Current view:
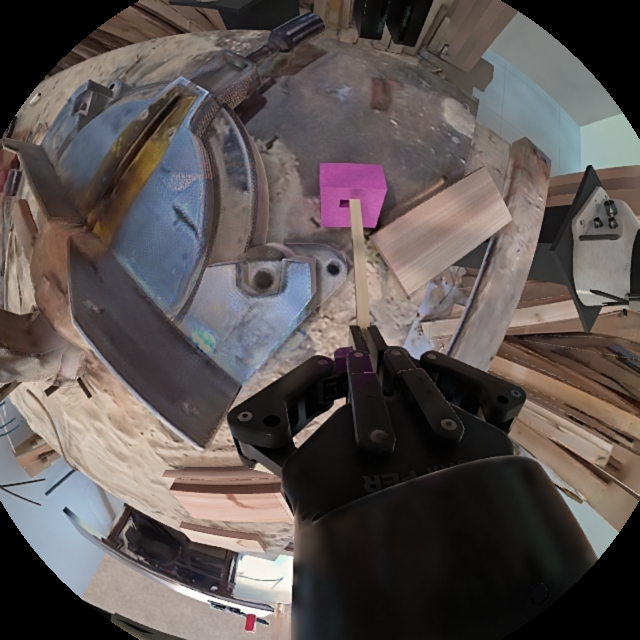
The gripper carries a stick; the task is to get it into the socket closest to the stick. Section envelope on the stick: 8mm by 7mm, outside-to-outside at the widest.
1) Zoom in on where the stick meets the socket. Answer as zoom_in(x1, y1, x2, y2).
zoom_in(300, 140, 400, 240)
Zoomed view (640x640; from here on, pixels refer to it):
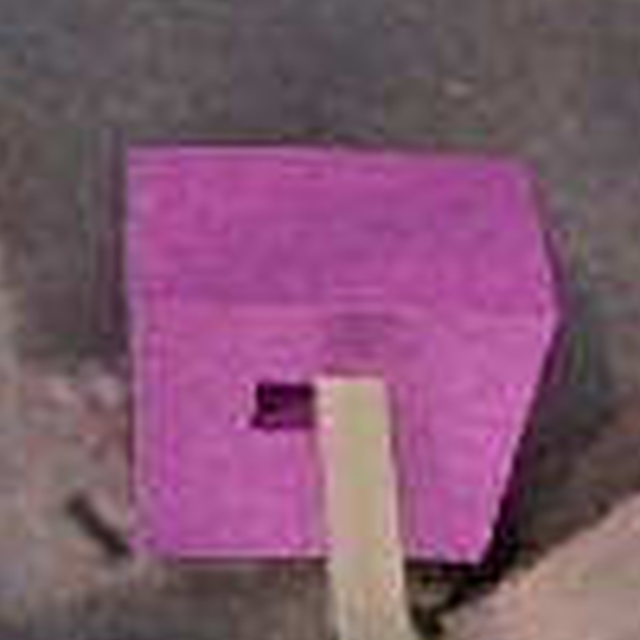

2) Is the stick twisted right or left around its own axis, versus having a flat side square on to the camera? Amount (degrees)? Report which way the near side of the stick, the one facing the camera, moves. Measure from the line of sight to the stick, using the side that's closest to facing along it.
Hard to tell from this view: somewhere between 0° and 39° right. I'd look again from closer, or from another side.

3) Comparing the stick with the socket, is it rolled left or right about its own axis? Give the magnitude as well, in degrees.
Hard to tell from this view: somewhere between 31° left and 8° right. I'd look again from closer, or from another side.

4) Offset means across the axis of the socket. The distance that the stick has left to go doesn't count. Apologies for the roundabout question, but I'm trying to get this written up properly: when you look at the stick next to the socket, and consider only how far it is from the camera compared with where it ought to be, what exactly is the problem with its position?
It's too close to the camera

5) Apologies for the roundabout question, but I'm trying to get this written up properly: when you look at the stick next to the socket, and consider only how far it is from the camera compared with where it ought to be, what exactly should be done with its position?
Move it farther from the camera

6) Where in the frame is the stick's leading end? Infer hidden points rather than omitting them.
(346, 393)

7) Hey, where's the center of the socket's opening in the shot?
(296, 408)

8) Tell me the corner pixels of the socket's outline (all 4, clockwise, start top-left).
(255, 382), (342, 384), (335, 433), (251, 431)

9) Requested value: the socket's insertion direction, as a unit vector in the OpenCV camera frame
[-0.01, -0.97, 0.24]

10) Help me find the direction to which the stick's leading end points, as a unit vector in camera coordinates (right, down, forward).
[-0.02, -0.99, 0.14]

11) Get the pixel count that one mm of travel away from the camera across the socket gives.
4.8

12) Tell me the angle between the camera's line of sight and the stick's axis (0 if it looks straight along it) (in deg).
55°

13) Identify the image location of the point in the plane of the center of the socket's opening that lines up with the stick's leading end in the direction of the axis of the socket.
(341, 347)

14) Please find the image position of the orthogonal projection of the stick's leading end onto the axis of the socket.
(300, 453)
